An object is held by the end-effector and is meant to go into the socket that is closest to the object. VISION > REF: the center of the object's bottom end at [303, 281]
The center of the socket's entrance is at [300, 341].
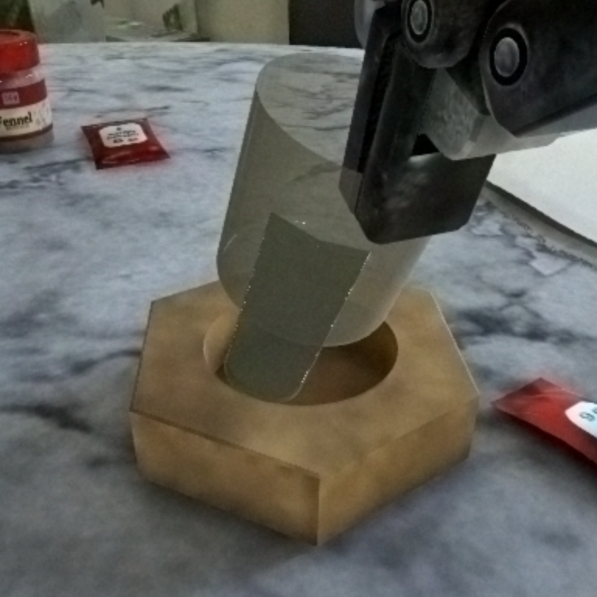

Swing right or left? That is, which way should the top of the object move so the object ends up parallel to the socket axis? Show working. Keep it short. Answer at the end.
Leading end at [303, 281]
30 mm back along its center line: [341, 183]
If it were straight, that would be at [305, 164]
The difference has a component of 36.2 px right
At about 4.58 px/mm, that's 36.2 / 4.58 = 7.9 mm
Its top leans asin(7.9 / 30) = 15° that way, so its leading end points left
Final answer: Left

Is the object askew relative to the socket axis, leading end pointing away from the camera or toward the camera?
Away

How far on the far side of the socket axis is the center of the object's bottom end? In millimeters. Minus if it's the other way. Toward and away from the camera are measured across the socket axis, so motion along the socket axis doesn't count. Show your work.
Leading end at [303, 281], socket at [300, 341]
Gap along the axis ≈ 18.3 mm
Pushed straight in, it lands at [302, 342]
Its miss has a component of 0.7 px toward the camera
Scale that way ≈ 2.24 px/mm
Offset = 0.7 / 2.24 = 0.3 mm
Final answer: -0.3

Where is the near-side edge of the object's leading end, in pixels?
[296, 346]

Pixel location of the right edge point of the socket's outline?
[397, 343]

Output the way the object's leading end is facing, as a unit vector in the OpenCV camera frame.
[-0.29, 0.69, 0.66]

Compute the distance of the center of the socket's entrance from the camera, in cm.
17.5 cm

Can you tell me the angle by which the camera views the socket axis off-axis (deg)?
55 deg

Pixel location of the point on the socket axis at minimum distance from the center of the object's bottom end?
[301, 280]
